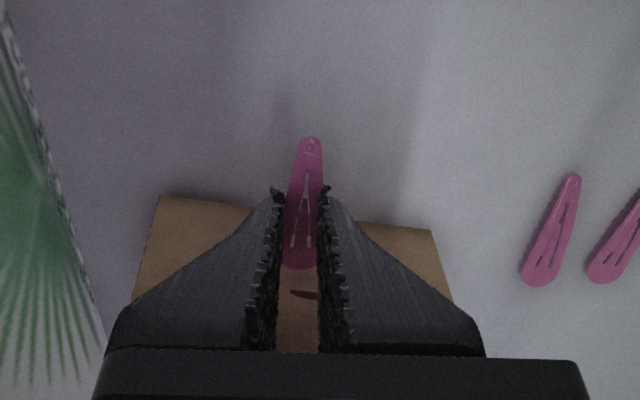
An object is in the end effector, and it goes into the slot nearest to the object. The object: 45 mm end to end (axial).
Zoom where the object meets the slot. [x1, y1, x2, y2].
[190, 120, 450, 380]
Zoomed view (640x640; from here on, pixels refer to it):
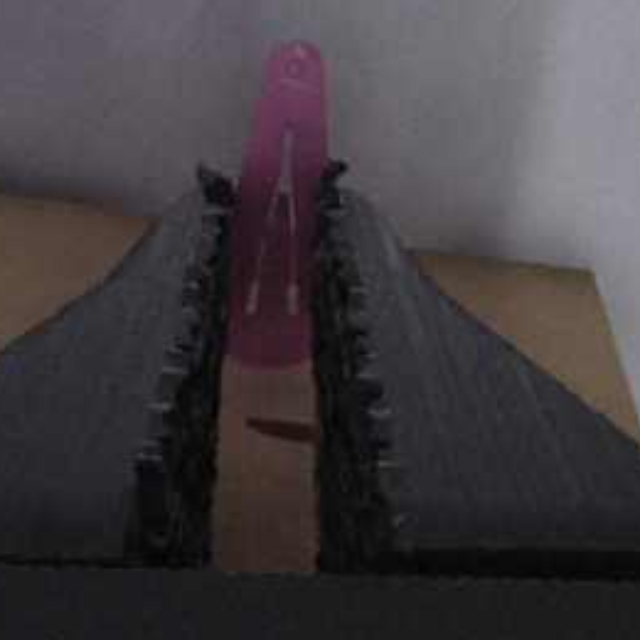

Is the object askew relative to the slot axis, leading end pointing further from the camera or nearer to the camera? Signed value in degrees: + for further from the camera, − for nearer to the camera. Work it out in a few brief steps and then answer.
If it were straight, the object would be seen about 53° from end-on
It's seen about 42° from end-on
Its back end leans 53 - 42 = 11° nearer to the camera, so its leading end points further from the camera
Answer: 11

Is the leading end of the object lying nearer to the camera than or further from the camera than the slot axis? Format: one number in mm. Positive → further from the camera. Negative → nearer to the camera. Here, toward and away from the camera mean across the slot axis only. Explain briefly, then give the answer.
Leading end at (266, 367), slot at (305, 433)
Gap along the axis ≈ 5.9 mm
Pushed straight in, it lands at (257, 408)
Its miss has a component of 13.2 px further from the camera
Scale that way ≈ 5.59 px/mm
Offset = 13.2 / 5.59 = 2.4 mm
Answer: 2.4

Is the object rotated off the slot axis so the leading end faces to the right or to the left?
Right
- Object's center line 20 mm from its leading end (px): (278, 240)
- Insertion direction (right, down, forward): [-0.18, 0.83, 0.52]
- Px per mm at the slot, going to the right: 8.9
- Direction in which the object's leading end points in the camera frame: [-0.09, 0.73, 0.68]
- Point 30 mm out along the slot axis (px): (357, 212)
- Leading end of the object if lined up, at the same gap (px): (315, 392)
